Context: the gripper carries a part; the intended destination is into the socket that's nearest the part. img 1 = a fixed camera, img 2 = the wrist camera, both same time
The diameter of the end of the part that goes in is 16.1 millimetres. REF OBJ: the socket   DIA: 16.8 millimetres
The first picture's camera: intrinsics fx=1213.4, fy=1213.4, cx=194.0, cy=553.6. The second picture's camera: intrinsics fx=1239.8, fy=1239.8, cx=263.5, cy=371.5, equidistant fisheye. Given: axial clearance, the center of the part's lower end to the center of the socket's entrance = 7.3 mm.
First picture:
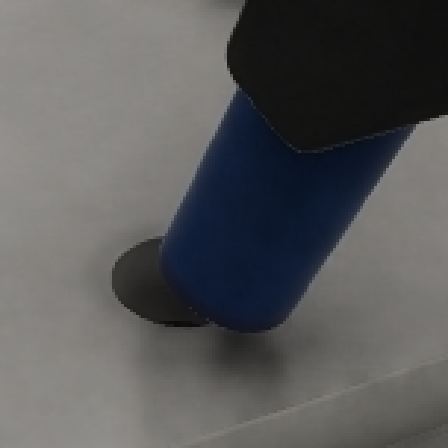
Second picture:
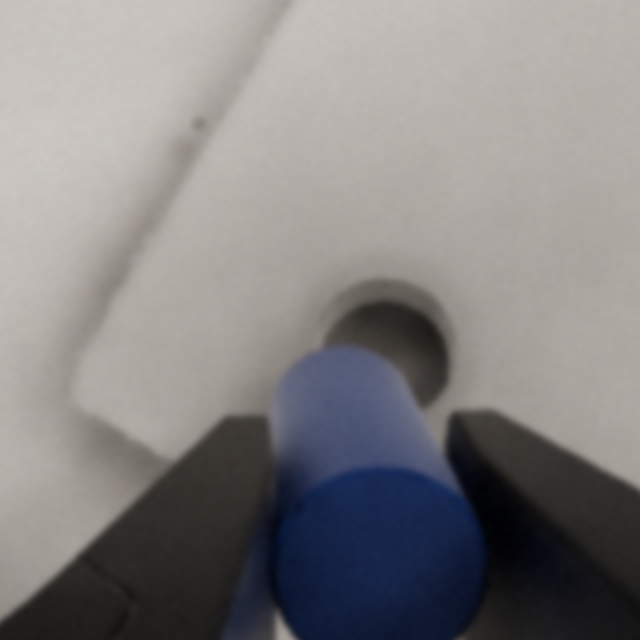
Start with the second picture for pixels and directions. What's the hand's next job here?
Swing the part's rear end 5° to the left and 20° toward the top of the picture, pivoting on its lower end. Move the part 4.8 mm to the right and 8.5 mm toward the top of the picture. Then slide it straight in.
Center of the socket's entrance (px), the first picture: (183, 278)
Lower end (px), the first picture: (226, 277)
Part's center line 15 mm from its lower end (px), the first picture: (285, 176)
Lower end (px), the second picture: (342, 415)
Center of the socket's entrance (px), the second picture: (384, 349)
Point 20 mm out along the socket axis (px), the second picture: (384, 318)
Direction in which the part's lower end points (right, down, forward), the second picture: [0.00, -0.20, 0.98]
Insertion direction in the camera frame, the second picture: [0.10, 0.14, 0.99]
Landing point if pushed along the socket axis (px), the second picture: (344, 421)
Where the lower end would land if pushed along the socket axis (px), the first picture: (222, 329)
